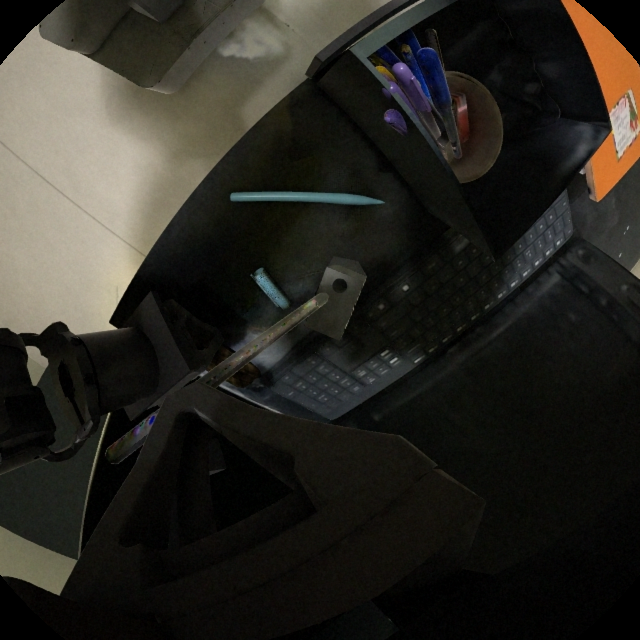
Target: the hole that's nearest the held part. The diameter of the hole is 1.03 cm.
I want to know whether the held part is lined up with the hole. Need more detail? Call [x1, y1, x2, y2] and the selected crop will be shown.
[270, 240, 370, 340]
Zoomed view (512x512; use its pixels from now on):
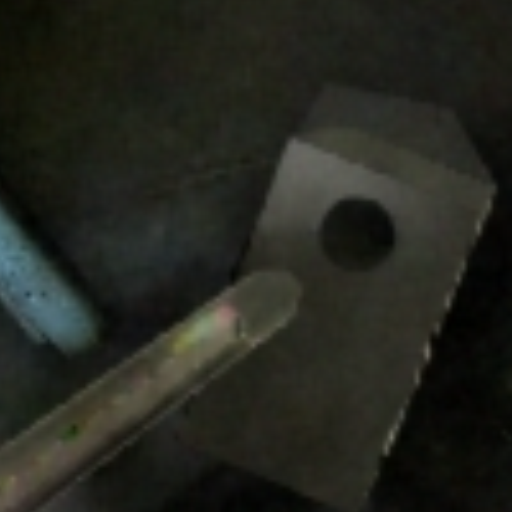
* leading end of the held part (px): [282, 288]
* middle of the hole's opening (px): [357, 234]
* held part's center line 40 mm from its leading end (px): [64, 447]
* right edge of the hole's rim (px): [395, 235]
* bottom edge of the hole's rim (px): [356, 272]
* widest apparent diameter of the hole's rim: 77 px
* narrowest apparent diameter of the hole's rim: 74 px
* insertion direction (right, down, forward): [0.20, -0.22, 0.96]
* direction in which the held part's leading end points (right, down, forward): [0.52, -0.43, 0.74]
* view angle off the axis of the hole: 9°
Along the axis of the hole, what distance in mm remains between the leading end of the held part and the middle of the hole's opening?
Unclear when looking along the axis: probably 19 to 40 mm. A look from the side would help.
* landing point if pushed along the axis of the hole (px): [329, 253]
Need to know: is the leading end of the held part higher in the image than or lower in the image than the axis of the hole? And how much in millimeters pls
lower, 2.7 mm
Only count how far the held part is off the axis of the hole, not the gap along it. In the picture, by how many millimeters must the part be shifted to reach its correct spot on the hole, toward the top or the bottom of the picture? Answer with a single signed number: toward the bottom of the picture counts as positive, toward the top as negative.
-2.7 mm
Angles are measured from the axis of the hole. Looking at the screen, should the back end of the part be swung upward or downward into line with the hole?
upward
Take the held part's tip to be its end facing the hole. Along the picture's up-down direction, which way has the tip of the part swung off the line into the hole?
Upward
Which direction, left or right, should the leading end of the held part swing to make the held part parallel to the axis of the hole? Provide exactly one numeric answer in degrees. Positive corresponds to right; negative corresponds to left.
-20
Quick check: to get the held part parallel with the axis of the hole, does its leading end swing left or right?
left
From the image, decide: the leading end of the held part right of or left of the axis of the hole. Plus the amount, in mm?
left, 3.7 mm
